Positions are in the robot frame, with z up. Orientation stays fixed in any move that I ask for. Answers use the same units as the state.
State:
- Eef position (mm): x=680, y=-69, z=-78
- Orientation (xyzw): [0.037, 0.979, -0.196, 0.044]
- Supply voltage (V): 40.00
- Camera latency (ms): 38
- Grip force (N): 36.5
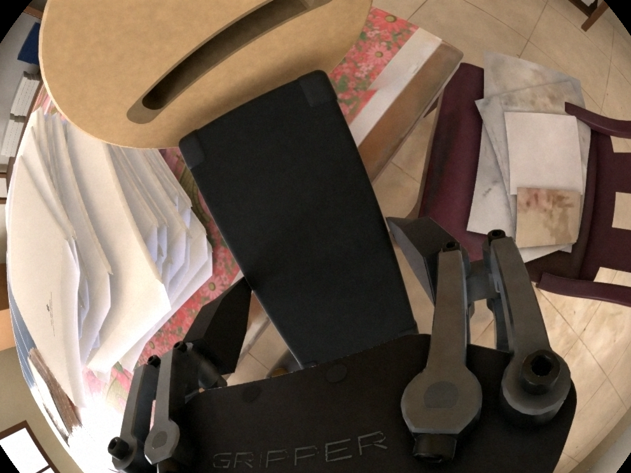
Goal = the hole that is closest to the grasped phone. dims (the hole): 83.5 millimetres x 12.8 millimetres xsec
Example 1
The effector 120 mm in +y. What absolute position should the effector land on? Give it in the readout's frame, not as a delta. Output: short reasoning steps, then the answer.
Now at x=680, y=-69, z=-78
Move by x=0, y=120, z=0
x: 680 + 0 = 680
y: -69 + 120 = 51
z: -78 + 0 = -78
So: x=680, y=51, z=-78
